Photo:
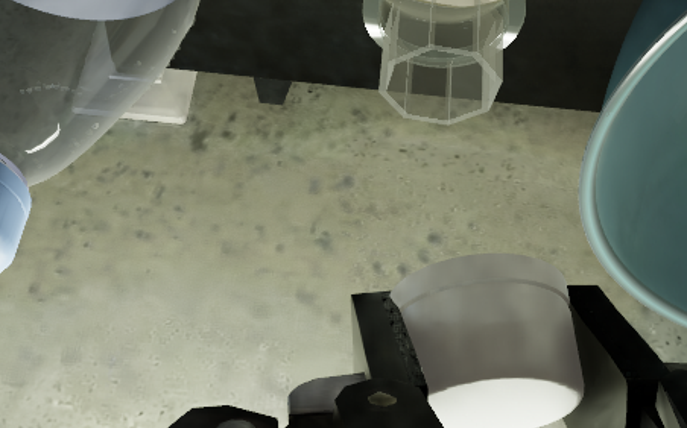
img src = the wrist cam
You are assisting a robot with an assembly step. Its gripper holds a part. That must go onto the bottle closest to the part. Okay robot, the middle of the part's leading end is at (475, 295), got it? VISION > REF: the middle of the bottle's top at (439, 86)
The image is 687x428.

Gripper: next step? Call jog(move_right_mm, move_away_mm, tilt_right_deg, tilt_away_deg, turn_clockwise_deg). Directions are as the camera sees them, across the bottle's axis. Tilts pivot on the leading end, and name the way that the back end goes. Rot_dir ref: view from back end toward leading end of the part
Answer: jog(-7.7, 2.2, -9, -2, 0)

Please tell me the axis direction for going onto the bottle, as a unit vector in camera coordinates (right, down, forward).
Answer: [0.13, -0.84, 0.53]

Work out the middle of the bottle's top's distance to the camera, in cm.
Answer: 19.7 cm

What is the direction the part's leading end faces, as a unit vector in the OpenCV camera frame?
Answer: [-0.03, -0.85, 0.52]

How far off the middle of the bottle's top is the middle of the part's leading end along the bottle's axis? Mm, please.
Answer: 47.0 mm

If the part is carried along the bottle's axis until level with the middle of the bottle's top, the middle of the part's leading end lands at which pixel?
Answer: (480, 79)
